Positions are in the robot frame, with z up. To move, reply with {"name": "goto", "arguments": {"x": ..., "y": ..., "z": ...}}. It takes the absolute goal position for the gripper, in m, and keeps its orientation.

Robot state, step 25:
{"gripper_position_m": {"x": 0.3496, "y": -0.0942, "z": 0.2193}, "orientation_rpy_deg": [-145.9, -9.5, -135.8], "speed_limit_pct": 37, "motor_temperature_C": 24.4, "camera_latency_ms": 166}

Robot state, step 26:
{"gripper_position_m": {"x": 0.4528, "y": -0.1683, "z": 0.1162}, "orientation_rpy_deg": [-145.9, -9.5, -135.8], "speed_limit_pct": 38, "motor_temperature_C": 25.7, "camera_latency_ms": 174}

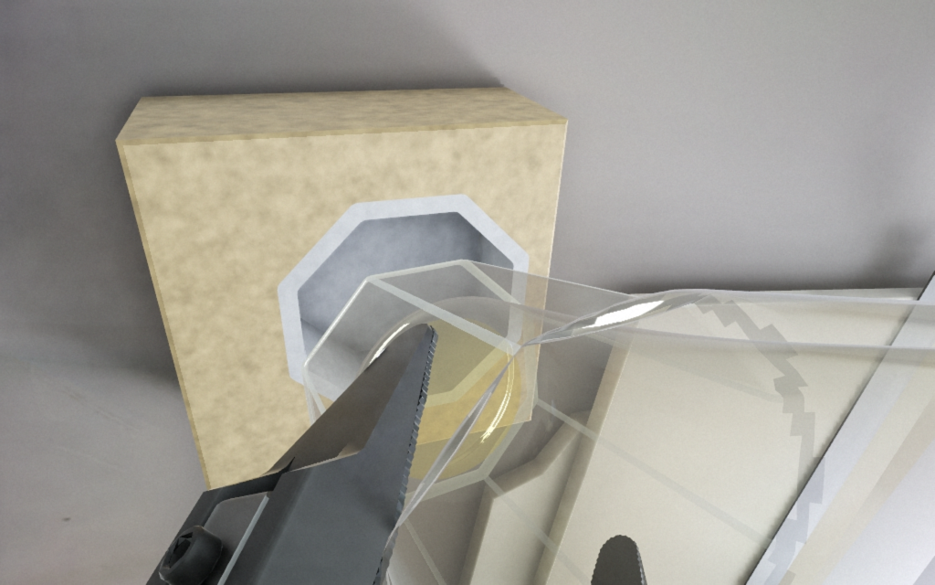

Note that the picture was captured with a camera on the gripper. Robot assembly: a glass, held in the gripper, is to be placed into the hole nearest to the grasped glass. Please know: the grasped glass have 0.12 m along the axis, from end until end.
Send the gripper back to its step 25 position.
{"name": "goto", "arguments": {"x": 0.3496, "y": -0.0942, "z": 0.2193}}
